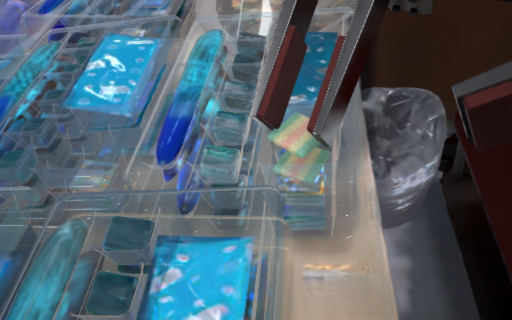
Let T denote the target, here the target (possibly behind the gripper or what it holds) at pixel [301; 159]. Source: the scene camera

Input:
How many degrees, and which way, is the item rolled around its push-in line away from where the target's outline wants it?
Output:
13.4° clockwise.

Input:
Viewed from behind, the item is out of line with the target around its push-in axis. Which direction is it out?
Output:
Clockwise

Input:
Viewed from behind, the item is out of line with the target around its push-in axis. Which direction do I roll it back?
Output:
Counterclockwise

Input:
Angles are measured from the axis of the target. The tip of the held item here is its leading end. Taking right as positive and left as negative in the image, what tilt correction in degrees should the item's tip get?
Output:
3.4°

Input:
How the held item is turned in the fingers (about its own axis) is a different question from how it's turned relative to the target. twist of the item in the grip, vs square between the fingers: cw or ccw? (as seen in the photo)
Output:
cw

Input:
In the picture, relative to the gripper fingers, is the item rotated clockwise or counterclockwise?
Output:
It's rotated clockwise.
